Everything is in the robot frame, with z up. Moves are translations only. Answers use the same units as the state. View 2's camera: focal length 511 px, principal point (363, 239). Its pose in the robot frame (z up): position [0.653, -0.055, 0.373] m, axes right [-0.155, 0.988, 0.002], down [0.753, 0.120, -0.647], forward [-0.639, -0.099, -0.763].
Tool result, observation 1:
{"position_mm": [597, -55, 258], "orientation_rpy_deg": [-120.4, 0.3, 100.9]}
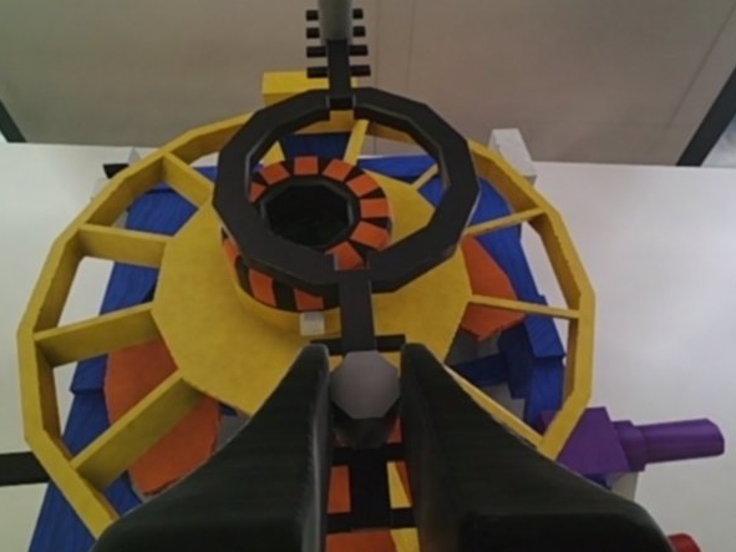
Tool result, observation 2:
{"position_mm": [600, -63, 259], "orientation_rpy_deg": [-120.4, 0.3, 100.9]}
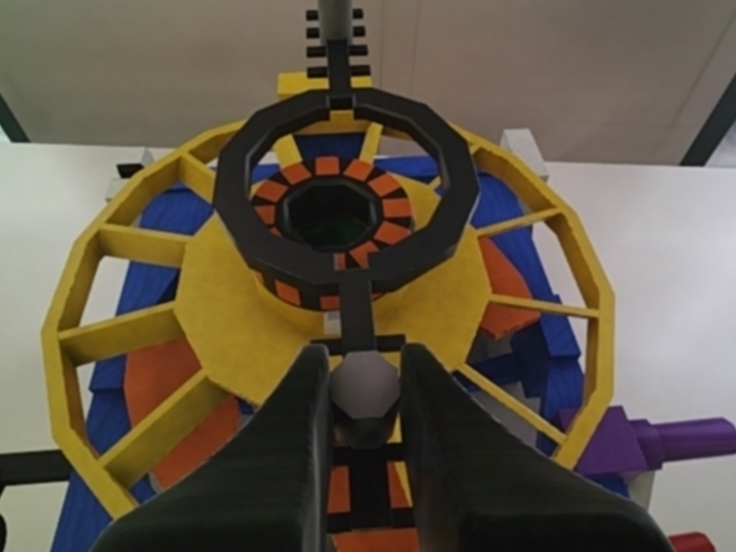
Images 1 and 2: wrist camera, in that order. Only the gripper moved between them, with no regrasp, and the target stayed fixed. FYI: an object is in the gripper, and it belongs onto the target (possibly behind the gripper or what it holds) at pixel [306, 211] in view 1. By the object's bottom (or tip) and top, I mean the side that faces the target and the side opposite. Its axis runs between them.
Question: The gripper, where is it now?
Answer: [600, -63, 259]
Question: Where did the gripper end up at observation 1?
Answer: [597, -55, 258]
